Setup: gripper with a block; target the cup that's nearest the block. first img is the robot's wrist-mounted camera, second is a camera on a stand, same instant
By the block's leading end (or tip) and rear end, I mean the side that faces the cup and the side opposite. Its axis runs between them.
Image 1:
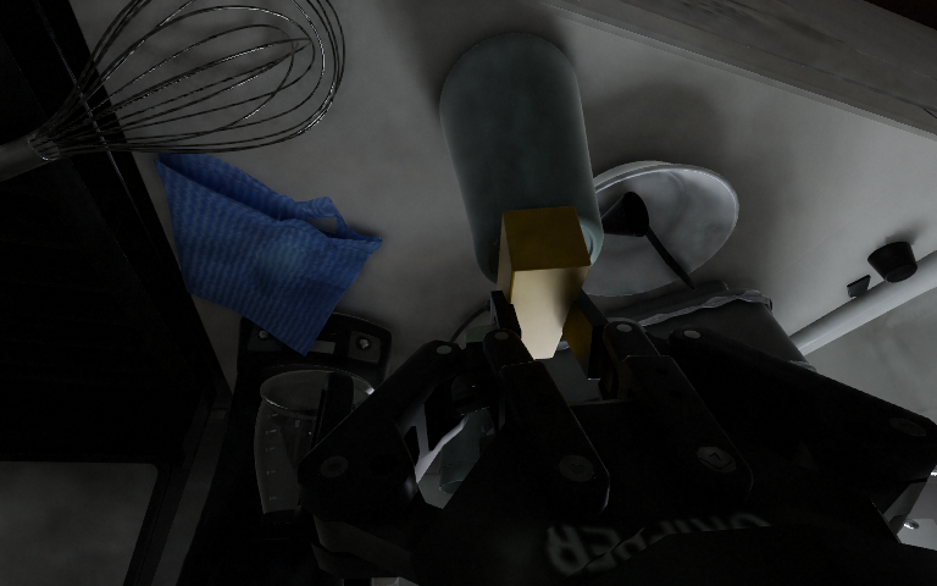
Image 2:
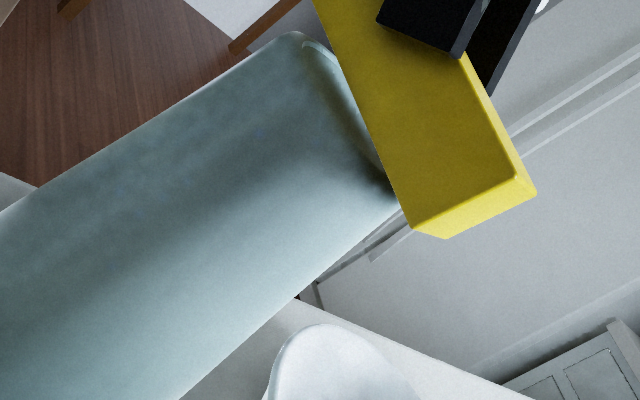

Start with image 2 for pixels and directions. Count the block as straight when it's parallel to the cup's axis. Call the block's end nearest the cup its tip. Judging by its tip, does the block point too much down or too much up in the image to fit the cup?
up

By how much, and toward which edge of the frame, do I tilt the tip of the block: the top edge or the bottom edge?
5.8° toward the bottom edge

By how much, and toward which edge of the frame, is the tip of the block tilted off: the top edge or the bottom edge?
5.8° toward the top edge

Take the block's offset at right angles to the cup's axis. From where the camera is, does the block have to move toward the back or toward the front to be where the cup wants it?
back
